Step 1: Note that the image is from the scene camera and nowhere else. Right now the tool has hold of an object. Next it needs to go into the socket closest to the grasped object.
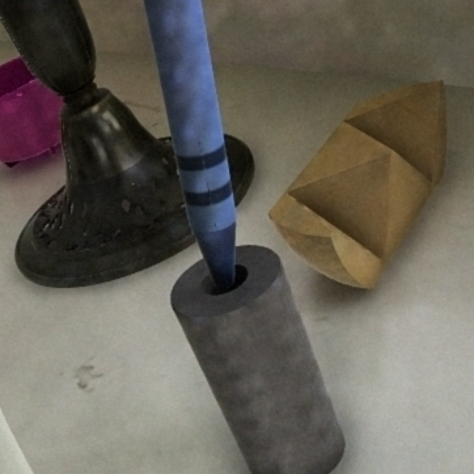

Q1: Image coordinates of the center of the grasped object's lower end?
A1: (224, 284)

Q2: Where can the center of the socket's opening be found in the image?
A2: (224, 279)

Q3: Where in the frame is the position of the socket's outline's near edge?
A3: (229, 291)

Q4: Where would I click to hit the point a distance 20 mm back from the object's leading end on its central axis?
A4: (204, 178)

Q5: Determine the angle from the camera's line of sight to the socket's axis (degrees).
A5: 59

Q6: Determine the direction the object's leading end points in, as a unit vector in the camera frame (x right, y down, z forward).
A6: [0.20, 0.79, 0.58]

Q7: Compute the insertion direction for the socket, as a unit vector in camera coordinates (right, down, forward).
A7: [0.37, 0.73, 0.57]

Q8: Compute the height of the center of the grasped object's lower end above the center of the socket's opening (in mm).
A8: 2

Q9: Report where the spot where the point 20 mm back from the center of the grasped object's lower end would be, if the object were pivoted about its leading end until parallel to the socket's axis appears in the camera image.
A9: (183, 186)

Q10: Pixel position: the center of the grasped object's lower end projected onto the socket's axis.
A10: (220, 269)

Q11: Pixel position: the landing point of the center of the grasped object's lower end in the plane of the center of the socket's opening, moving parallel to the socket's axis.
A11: (228, 294)

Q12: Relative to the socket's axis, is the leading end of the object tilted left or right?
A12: Left

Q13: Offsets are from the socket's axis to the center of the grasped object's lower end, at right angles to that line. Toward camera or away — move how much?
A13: 5 mm away from the camera.

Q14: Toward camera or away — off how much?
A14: 5 mm toward the camera.
